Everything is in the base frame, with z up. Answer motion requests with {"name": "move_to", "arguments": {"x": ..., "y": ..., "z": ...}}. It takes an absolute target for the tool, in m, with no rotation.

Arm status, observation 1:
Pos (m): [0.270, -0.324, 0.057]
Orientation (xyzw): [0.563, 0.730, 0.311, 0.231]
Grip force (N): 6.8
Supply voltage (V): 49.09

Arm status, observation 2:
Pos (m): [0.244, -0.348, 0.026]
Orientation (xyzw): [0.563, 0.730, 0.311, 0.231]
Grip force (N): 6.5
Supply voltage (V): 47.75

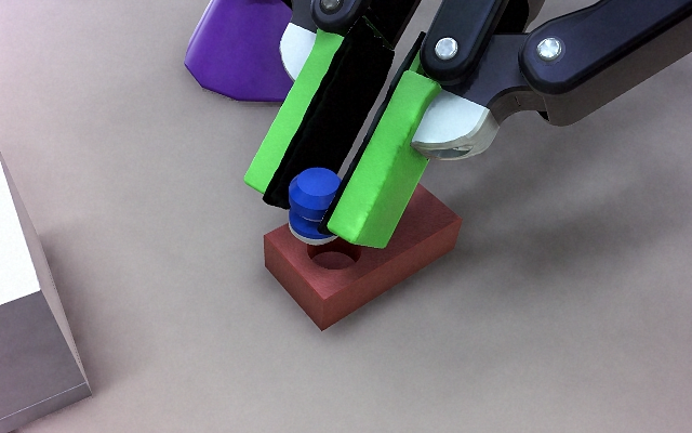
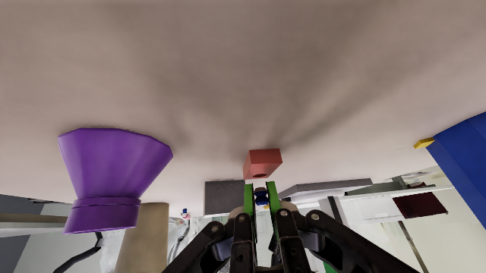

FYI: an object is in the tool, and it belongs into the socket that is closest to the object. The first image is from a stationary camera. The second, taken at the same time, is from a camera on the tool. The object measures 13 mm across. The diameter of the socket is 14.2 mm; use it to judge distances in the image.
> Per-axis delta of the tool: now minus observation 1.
[-0.026, -0.024, -0.031]
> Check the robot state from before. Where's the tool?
[0.244, -0.348, 0.026]
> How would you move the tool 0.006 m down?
{"name": "move_to", "arguments": {"x": 0.244, "y": -0.348, "z": 0.020}}
